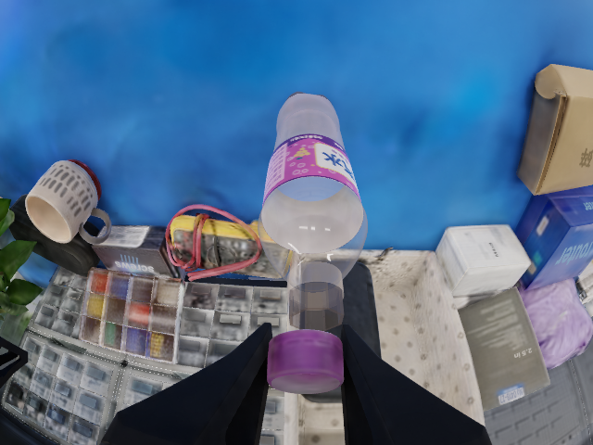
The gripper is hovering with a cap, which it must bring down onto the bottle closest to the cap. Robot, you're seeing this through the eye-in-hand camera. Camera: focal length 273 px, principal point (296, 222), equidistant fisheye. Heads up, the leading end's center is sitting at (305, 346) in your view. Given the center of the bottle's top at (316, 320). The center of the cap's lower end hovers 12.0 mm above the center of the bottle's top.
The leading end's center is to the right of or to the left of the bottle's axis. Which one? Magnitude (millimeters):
Left, 4.7 mm

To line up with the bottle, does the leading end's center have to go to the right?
Yes

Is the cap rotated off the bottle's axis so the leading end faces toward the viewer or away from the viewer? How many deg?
Away, 5.5°

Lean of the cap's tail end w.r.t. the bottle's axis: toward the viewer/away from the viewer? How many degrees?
Toward, 5.5°
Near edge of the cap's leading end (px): (304, 329)
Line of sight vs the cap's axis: 64.2°
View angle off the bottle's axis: 64.3°
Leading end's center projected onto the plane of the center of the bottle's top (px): (305, 320)
